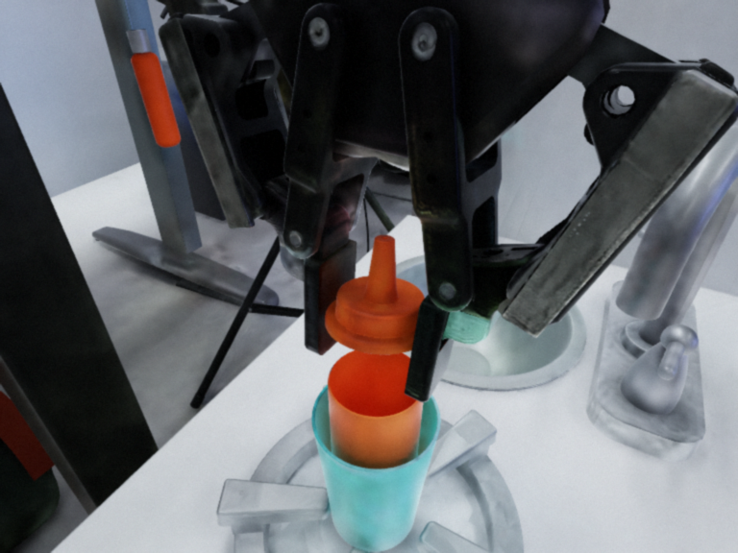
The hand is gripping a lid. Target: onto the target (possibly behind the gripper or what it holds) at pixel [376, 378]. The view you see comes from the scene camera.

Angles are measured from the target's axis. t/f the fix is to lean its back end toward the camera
true
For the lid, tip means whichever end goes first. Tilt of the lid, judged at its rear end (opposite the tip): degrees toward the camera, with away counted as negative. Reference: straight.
-8°
